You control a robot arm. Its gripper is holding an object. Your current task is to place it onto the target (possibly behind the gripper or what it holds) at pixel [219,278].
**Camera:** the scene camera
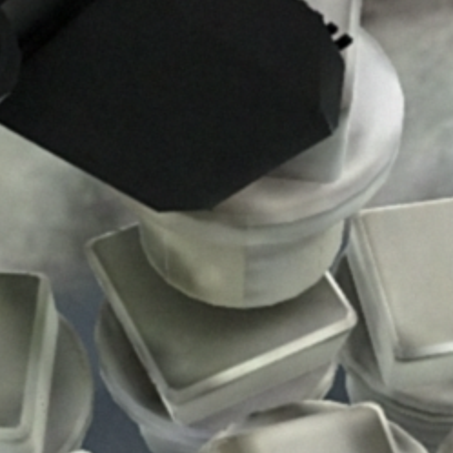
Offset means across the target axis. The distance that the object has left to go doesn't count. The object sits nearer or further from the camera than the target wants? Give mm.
Further, 2 mm.

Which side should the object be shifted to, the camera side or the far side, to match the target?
The camera side, 2 mm.

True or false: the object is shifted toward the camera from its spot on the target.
False

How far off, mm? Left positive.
-2 mm
